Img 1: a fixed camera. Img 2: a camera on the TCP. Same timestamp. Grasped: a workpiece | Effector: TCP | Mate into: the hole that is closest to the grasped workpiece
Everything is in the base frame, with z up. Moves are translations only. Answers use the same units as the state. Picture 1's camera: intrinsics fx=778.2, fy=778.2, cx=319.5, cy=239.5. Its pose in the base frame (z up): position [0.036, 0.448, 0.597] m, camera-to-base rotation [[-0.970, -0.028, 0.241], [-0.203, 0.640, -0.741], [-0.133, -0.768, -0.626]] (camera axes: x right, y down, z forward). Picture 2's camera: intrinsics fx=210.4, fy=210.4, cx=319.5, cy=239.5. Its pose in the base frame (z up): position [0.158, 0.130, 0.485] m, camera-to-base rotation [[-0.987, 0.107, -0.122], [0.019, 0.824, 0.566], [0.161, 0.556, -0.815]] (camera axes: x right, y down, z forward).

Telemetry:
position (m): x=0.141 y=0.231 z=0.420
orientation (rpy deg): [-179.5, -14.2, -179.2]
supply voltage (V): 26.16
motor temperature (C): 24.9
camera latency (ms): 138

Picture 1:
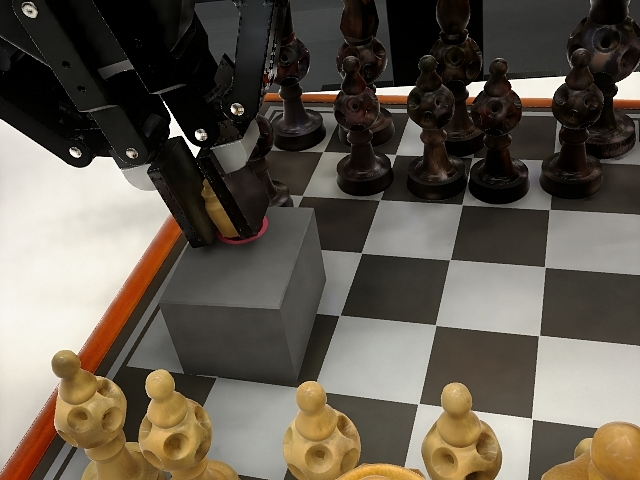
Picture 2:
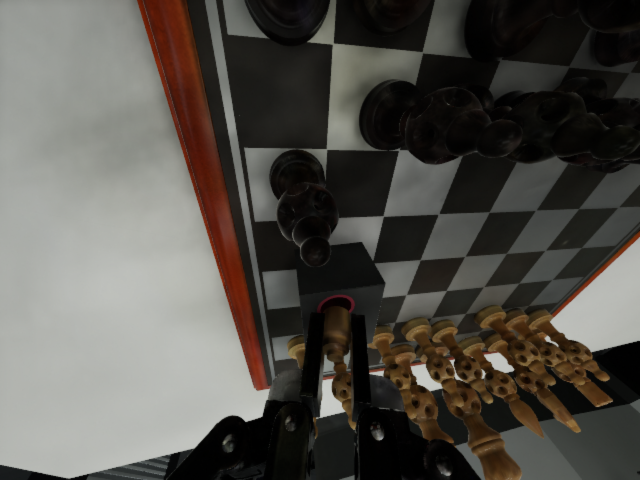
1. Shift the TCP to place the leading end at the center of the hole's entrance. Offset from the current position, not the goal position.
x=0.000 y=-0.002 z=-0.002
